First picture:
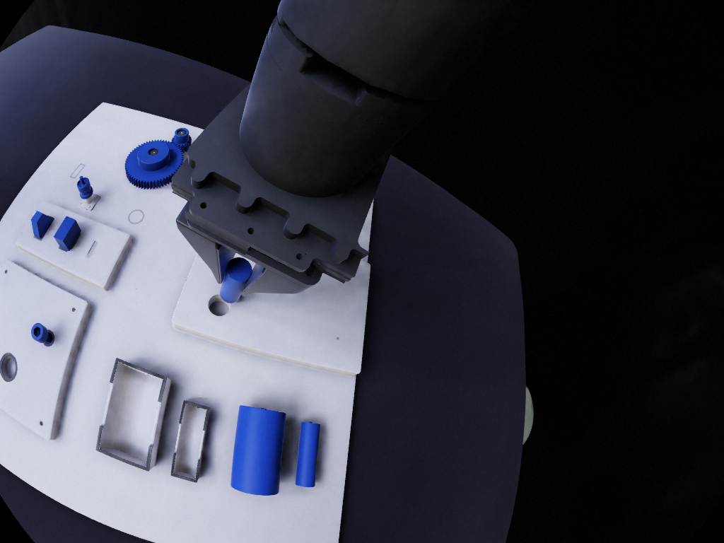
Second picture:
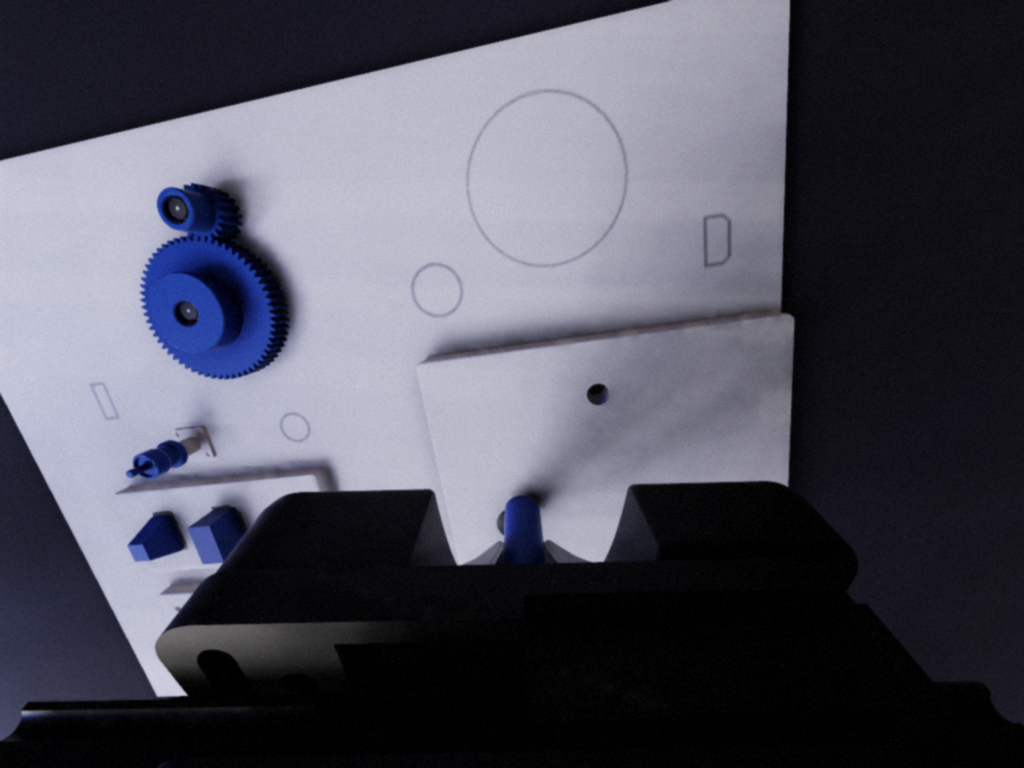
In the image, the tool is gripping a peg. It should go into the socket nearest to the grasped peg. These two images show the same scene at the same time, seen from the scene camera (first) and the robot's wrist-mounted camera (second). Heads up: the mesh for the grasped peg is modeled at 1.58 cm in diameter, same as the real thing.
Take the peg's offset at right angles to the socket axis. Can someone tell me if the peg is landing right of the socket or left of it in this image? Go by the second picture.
It's landing right of it.

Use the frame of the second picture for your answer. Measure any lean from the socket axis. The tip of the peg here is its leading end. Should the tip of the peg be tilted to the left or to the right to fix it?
The tip should be tilted to the right.

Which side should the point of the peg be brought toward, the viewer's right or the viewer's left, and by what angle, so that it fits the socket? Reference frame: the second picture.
The viewer's right, 6°

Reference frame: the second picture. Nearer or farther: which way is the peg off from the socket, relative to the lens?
Nearer

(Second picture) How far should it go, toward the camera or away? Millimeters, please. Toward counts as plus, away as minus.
-11.1 mm

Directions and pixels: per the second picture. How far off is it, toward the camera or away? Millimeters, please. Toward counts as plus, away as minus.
+11.1 mm

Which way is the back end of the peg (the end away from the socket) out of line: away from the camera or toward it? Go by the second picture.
Away from the camera

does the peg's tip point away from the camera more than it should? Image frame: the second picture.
no

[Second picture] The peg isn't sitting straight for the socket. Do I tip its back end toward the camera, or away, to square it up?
Toward
